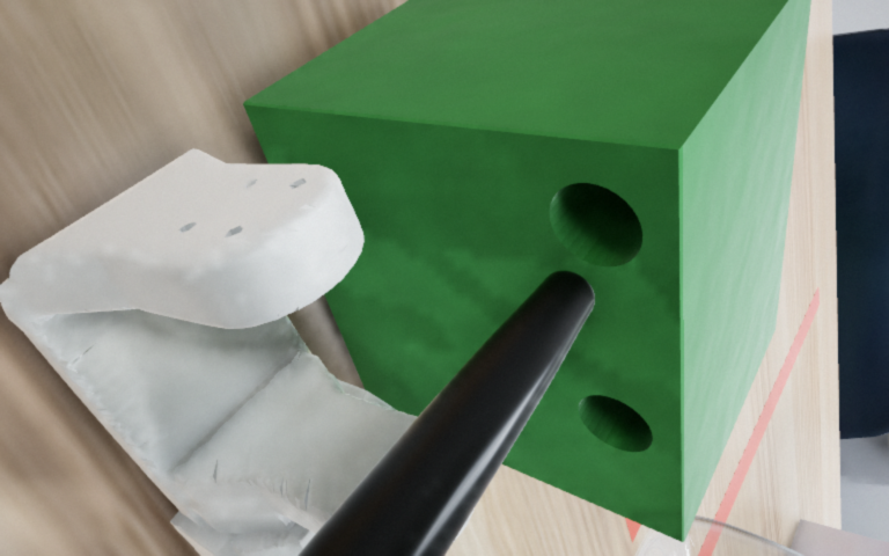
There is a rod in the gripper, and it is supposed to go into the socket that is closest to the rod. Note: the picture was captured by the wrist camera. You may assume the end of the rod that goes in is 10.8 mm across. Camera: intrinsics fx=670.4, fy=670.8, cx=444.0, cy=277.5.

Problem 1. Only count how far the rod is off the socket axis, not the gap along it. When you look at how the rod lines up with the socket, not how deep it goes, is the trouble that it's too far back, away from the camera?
Yes
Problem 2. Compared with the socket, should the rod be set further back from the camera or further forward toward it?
Further forward
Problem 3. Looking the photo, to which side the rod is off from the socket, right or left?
Right
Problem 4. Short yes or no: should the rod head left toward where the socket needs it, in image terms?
Yes
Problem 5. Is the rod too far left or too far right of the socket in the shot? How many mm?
Right, 3 mm
